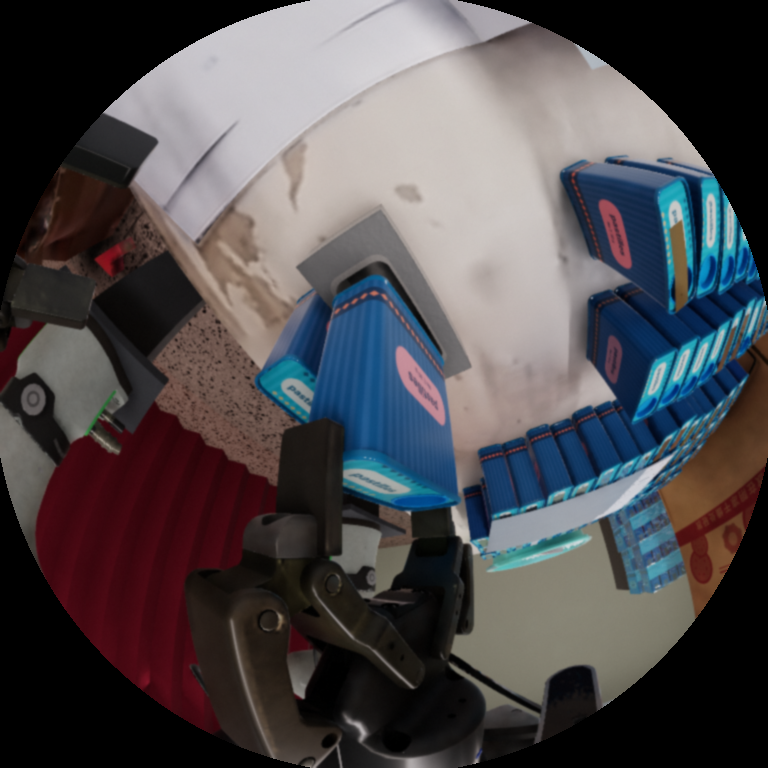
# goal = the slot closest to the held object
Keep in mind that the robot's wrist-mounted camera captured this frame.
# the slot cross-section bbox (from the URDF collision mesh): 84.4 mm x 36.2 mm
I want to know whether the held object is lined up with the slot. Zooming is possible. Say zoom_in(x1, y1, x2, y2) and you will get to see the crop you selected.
zoom_in(170, 160, 570, 560)
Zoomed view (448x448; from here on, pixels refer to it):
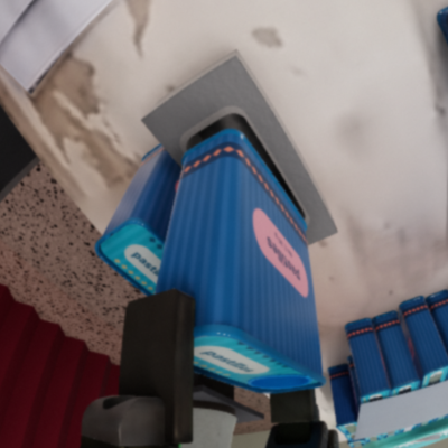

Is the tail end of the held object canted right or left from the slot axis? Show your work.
Leading end at (250, 195)
50 mm back along its center line: (251, 275)
If it were straight, that would be at (254, 262)
The difference has a component of 3.8 px left
At about 2.41 px/mm, that's 3.8 / 2.41 = 1.6 mm
Its tail end leans asin(1.6 / 50) = 2° that way, so its leading end points right
Answer: Left

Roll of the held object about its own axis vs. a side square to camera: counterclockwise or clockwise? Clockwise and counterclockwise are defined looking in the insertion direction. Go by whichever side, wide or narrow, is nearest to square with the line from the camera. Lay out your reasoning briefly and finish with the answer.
Across its leading end, its midline runs from (224, 207) to (279, 182)
Square to the camera, that would run from (218, 195) to (283, 195)
So it's rolled about 31° counterclockwise
Answer: Counterclockwise

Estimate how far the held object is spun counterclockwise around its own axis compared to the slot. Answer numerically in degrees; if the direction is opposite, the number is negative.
1

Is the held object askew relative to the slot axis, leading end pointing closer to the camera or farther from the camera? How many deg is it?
10 degrees closer

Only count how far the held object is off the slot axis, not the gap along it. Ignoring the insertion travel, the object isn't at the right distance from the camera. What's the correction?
Move it farther from the camera.

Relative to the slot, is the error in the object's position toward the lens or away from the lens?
Toward the lens
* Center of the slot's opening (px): (250, 184)
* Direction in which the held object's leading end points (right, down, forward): [0.02, -0.80, 0.60]
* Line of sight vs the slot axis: 30 degrees
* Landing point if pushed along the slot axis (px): (250, 182)
